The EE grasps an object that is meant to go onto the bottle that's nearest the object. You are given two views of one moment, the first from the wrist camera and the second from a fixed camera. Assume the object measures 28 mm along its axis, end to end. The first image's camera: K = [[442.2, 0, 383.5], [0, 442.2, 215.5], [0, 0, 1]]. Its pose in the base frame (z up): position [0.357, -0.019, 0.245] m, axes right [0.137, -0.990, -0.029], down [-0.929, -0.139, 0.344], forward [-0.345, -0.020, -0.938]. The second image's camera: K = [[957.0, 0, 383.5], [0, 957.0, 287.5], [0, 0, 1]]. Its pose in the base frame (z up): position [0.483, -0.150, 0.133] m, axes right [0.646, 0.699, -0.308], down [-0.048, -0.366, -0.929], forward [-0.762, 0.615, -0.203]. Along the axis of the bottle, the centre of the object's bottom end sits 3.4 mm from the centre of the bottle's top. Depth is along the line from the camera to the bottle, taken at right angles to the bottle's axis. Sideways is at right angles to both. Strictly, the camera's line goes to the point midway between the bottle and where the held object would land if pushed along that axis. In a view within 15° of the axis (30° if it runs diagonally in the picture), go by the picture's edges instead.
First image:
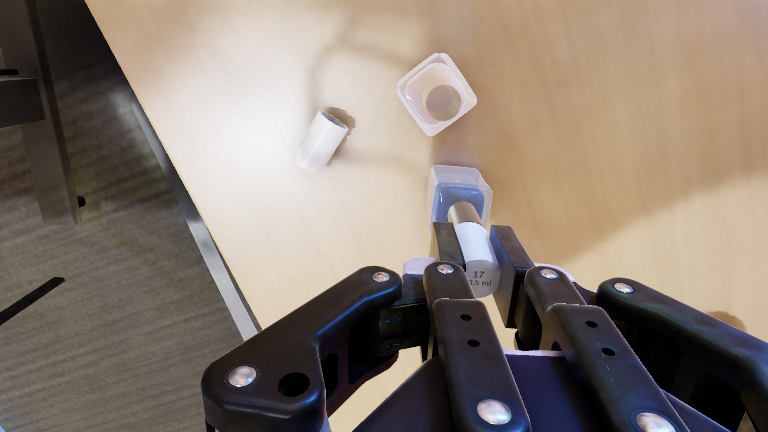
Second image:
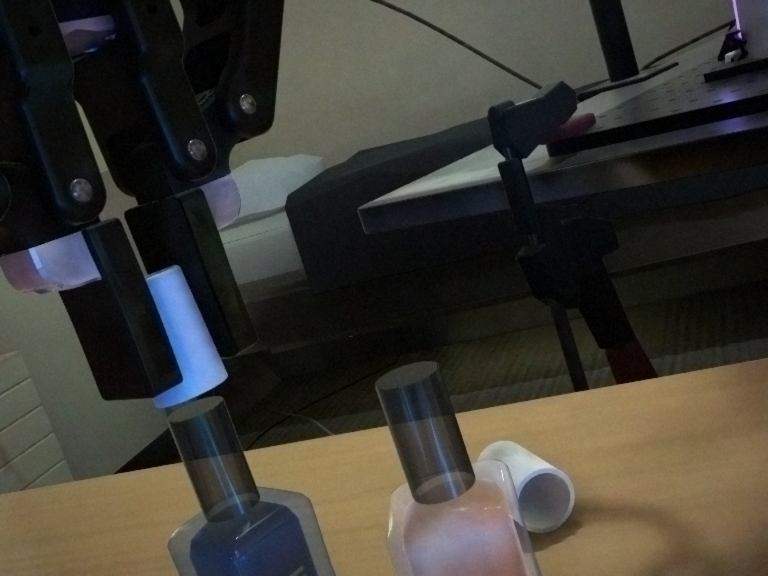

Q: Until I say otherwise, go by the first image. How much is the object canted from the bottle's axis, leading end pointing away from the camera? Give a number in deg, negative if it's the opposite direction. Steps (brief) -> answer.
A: If it were straight, the object would be seen about 25° from end-on
It's seen about 29° from end-on
Its tail end leans 29 - 25 = 4° farther from the camera, so its leading end points closer to the camera
So: -4
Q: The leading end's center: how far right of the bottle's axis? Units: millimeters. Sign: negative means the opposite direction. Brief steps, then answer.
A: Leading end at (467, 241), bottle at (470, 235)
Gap along the axis ≈ 3.4 mm
Pushed straight on, it lands at (465, 237)
Its miss has a component of 4.8 px left
Scale that way ≈ 2.49 px/mm
Offset = 4.8 / 2.49 = 1.9 mm
So: -1.9
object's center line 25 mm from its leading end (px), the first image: (476, 275)
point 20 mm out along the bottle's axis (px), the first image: (478, 257)
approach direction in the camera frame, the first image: [0.03, -0.34, 0.94]
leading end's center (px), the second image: (192, 391)
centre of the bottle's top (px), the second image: (194, 408)
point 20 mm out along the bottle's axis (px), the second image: (162, 325)
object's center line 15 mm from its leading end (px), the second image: (165, 330)
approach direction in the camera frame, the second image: [0.31, 0.93, 0.20]
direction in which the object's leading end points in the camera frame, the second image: [0.37, 0.92, 0.14]
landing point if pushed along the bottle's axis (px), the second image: (197, 405)
